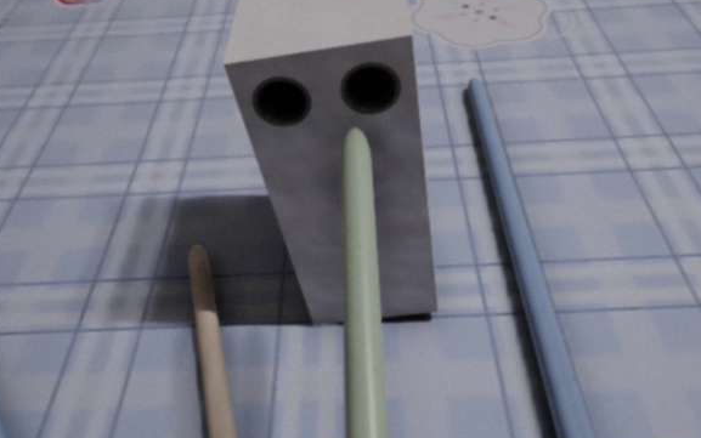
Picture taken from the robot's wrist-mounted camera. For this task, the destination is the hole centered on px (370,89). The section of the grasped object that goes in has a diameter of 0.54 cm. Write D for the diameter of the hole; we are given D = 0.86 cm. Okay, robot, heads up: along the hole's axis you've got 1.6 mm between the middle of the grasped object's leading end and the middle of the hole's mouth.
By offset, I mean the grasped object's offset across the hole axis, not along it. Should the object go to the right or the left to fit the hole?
It should go to the right.
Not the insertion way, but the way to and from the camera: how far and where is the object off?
7 mm too far from the camera
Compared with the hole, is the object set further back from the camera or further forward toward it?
Further back
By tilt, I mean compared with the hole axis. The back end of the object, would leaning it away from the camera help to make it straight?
No
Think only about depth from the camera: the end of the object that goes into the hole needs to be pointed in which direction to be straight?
Away from the camera
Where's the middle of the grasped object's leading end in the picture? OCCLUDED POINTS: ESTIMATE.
(354, 129)
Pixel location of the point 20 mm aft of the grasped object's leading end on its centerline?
(358, 226)
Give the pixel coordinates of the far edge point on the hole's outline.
(371, 110)
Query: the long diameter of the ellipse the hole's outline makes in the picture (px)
51
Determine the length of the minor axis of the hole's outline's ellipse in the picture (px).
43
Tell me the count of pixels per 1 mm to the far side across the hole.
5.0
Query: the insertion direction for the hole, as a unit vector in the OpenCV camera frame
[0.00, -0.71, 0.70]
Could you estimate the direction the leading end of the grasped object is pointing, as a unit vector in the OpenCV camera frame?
[-0.02, -0.86, 0.51]
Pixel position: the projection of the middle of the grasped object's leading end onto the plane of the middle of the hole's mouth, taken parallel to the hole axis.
(354, 123)
